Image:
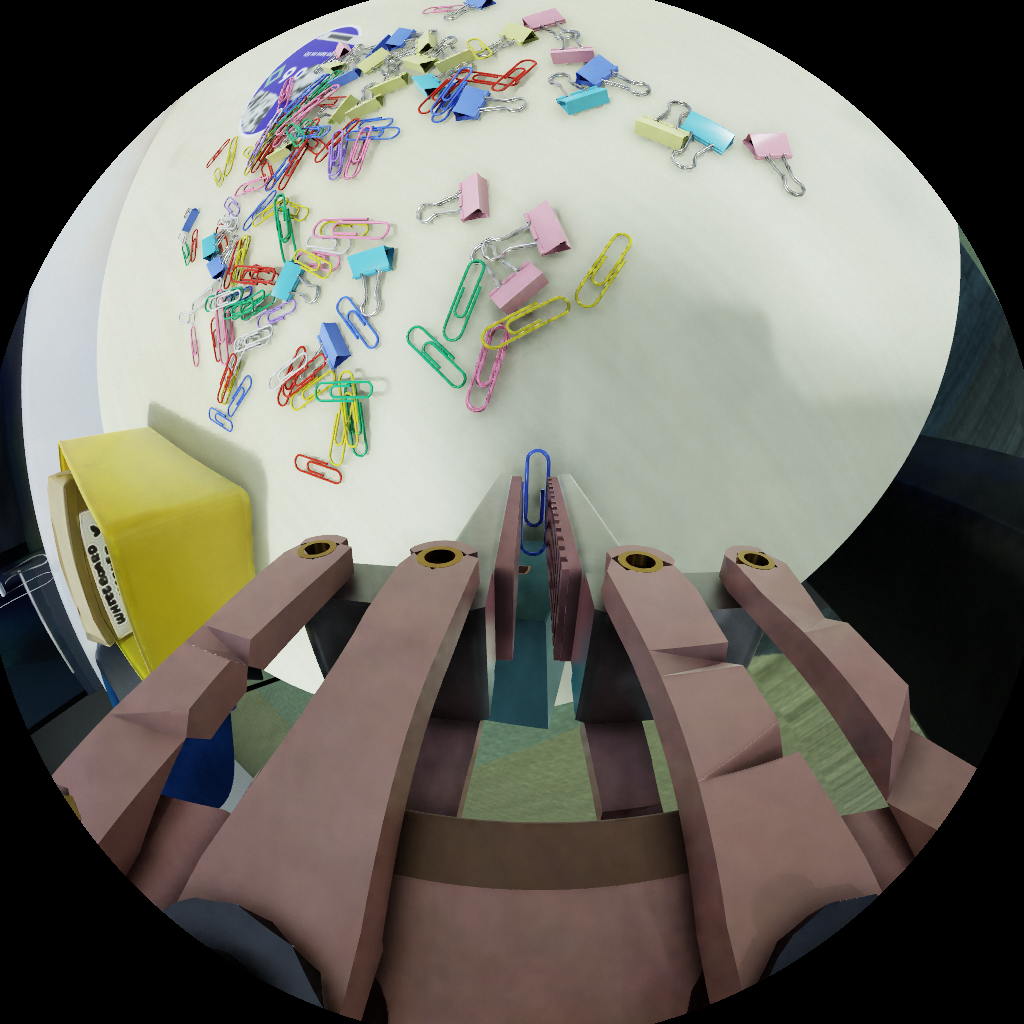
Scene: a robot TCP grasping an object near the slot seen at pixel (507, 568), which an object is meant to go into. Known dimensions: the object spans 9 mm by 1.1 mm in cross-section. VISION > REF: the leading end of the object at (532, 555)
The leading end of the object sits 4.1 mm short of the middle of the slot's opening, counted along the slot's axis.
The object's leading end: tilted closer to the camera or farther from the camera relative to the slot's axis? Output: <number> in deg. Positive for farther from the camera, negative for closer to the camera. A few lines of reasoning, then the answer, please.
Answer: Leading end at (532, 555)
30 mm back along its center line: (535, 460)
If it were straight, that would be at (527, 460)
The difference has a component of 0.2 px closer to the camera
At about 0.47 px/mm, that's 0.2 / 0.47 = 0.4 mm
Its rear end leans asin(0.4 / 30) = 1° that way, so its leading end points farther from the camera
So: 1
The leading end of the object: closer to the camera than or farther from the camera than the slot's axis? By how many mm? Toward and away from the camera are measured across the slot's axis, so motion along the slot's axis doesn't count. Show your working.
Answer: Leading end at (532, 555), slot at (507, 568)
Gap along the axis ≈ 4.1 mm
Pushed straight in, it lands at (533, 567)
Its miss has a component of 0.6 px closer to the camera
Scale that way ≈ 1.28 px/mm
Offset = 0.6 / 1.28 = 0.5 mm
So: Closer, 0.5 mm
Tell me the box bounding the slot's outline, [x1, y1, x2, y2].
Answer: [484, 564, 529, 573]
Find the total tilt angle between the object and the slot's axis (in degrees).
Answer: 5 deg
